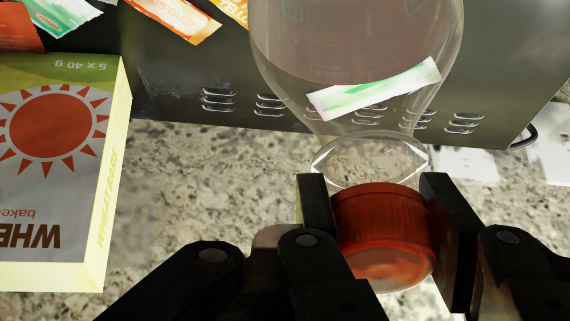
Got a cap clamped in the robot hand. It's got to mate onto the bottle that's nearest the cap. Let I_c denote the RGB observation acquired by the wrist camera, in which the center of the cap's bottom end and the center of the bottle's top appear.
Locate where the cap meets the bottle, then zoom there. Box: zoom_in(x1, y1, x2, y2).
zoom_in(260, 40, 500, 280)
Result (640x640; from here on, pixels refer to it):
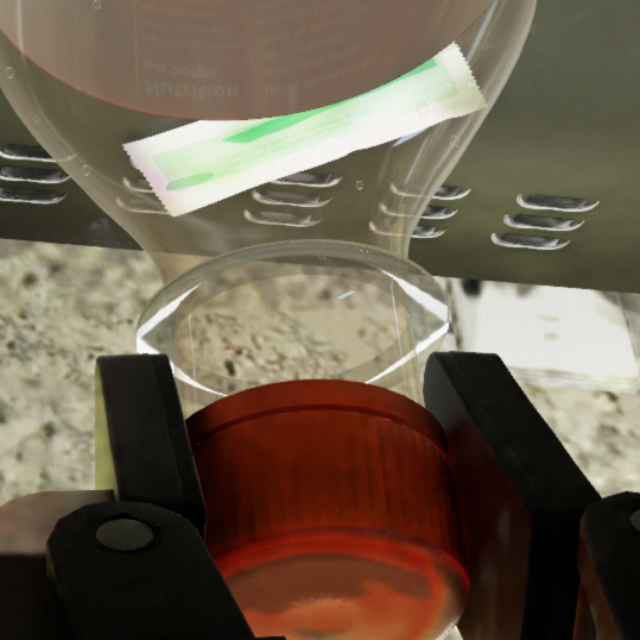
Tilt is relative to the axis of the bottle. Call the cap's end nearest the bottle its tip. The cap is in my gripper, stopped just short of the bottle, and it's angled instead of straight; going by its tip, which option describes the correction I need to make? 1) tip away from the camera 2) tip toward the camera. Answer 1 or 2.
2
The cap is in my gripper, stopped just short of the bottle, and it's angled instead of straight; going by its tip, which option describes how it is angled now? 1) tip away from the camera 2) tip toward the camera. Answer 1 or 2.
1
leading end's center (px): (301, 467)
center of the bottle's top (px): (291, 342)
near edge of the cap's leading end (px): (290, 380)
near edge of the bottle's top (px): (282, 254)
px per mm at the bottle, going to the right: 9.5
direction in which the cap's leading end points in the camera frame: [0.00, -0.77, 0.63]
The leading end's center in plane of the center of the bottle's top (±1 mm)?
no
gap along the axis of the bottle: 15 mm
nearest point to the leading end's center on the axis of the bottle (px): (306, 467)
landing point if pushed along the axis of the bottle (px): (287, 342)
